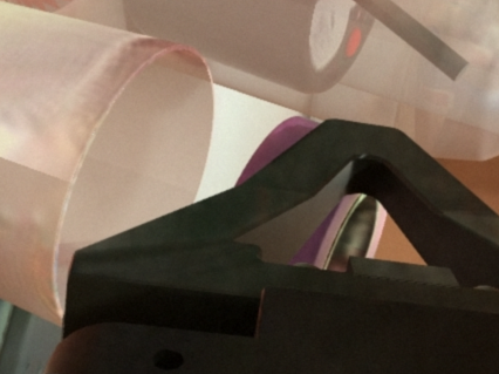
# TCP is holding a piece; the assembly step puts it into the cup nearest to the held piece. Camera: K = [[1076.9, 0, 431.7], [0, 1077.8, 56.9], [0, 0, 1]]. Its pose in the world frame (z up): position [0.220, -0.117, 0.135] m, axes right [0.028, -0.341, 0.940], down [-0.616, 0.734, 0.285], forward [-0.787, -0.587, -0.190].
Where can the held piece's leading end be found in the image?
[258, 229]

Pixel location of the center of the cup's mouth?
[143, 189]

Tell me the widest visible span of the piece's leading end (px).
247 px

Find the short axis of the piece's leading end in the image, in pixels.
74 px

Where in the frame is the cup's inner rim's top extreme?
[196, 53]

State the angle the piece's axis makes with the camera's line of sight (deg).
72°

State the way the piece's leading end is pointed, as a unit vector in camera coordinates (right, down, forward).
[-0.93, -0.31, 0.21]

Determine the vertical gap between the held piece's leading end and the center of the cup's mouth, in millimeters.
24.0 mm

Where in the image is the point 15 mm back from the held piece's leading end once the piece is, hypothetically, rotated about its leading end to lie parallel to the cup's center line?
[336, 256]

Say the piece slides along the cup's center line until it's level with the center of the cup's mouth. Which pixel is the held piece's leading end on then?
[138, 187]

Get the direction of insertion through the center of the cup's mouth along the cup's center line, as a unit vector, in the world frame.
[0.00, 0.00, -1.00]

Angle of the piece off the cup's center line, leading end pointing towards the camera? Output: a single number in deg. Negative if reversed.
-1

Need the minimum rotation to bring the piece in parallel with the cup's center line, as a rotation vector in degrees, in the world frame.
[2, 0, 0]

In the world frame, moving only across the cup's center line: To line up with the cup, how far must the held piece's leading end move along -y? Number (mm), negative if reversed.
1.0

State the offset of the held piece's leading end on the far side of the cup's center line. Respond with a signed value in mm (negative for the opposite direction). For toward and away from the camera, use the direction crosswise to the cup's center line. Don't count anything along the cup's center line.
-2.3

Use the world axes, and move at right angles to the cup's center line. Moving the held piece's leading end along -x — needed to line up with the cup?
yes

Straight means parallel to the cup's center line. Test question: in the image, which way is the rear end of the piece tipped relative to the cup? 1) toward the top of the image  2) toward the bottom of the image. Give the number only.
2

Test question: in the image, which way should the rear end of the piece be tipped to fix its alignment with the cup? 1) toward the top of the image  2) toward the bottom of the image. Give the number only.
1
